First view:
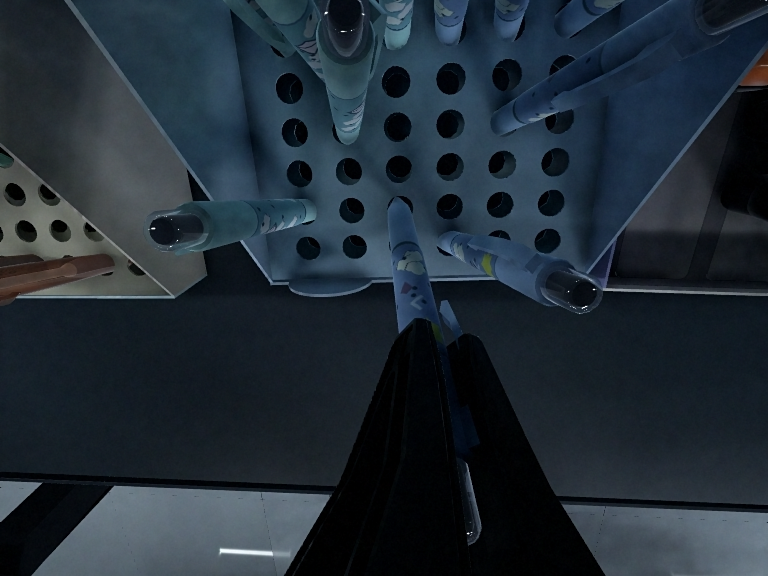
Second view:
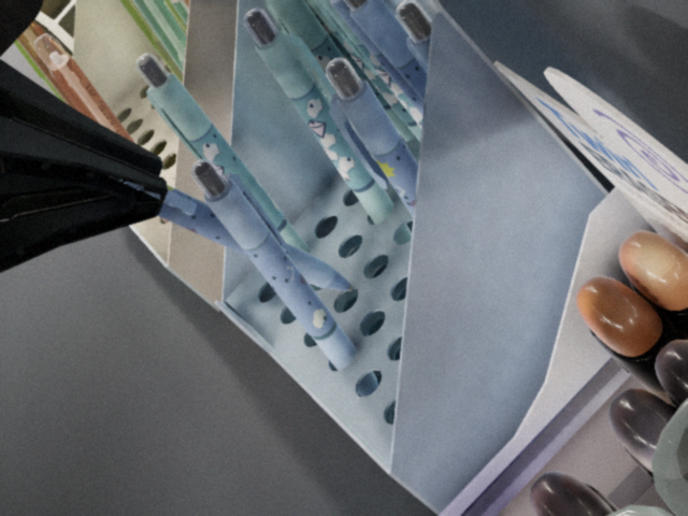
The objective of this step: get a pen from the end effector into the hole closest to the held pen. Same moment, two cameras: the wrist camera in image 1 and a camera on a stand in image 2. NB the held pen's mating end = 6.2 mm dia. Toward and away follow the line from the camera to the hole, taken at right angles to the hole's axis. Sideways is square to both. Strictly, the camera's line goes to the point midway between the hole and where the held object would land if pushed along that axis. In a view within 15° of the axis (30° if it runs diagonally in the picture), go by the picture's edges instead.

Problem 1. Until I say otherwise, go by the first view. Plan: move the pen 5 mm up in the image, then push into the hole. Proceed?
Not yet. That move goes the wrong way. Tilt the pen's rear end 7 degrees left and 13 degrees up in the image, pivoting on its leading end. Move the pen 5 mm down in the image. Then push it straight in.
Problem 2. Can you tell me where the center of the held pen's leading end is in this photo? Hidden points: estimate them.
[396, 199]
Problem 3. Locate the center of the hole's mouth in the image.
[400, 208]
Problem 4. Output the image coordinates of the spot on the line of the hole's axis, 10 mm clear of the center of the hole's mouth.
[399, 213]
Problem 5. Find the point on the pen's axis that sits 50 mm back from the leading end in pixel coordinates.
[406, 254]
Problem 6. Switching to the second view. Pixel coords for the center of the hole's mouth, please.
[346, 300]
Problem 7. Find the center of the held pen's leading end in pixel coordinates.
[351, 288]
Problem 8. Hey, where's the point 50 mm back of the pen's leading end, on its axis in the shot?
[253, 242]
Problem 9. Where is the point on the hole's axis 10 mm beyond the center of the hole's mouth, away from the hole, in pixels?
[329, 285]
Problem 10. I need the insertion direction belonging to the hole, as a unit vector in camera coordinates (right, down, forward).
[0.62, 0.57, 0.55]
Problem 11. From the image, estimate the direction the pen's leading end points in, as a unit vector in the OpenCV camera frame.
[0.70, 0.34, 0.63]
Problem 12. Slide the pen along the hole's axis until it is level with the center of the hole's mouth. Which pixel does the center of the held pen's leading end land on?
[352, 289]
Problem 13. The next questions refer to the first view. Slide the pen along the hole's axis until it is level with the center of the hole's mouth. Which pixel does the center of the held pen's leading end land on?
[396, 198]
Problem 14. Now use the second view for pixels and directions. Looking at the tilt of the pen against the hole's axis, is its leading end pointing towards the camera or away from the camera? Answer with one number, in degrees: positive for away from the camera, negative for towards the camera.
+7
